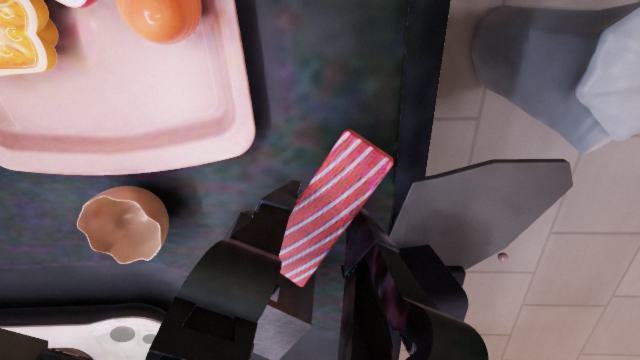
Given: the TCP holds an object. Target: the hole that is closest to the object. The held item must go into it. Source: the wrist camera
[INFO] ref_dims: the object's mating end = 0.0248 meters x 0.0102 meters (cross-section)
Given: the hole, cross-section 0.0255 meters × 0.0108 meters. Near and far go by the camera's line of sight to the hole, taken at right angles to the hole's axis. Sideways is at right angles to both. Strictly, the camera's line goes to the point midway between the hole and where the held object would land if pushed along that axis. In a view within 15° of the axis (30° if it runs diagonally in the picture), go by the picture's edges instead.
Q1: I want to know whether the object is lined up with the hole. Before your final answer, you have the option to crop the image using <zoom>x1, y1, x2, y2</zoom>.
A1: <zoom>170, 100, 430, 360</zoom>
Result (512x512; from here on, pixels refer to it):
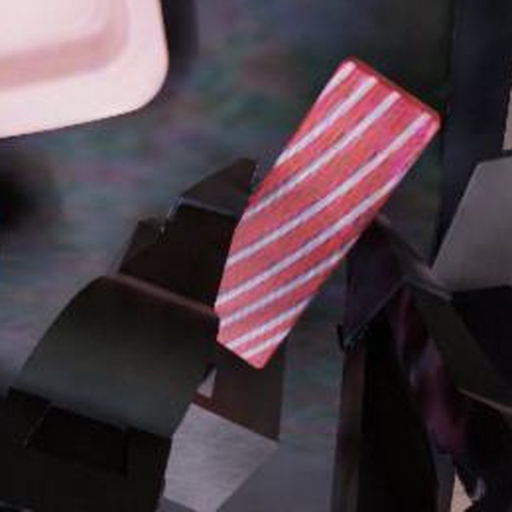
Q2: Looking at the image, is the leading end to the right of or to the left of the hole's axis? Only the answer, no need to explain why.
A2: Right
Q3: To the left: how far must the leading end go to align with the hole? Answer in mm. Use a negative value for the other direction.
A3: 6
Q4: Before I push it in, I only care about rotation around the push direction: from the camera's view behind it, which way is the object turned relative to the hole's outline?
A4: Clockwise
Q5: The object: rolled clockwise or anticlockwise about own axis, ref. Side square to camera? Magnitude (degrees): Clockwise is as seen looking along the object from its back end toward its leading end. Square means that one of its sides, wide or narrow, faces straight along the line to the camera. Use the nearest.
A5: Anticlockwise, 2°
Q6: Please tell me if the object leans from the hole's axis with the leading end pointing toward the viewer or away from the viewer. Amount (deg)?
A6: Toward, 8°
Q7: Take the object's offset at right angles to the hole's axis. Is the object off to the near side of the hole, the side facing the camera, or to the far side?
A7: far
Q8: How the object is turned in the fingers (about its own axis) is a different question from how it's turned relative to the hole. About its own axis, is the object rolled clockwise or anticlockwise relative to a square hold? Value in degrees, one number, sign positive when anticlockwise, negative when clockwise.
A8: -18
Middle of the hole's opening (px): (169, 360)
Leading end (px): (223, 332)
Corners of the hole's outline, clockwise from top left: (130, 323), (217, 365), (210, 398), (118, 354)
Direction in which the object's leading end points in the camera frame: [-0.53, 0.80, 0.29]
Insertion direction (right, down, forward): [-0.54, 0.73, 0.43]
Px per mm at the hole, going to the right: 4.0
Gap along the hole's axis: 13 mm
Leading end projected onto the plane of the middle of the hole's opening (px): (199, 362)
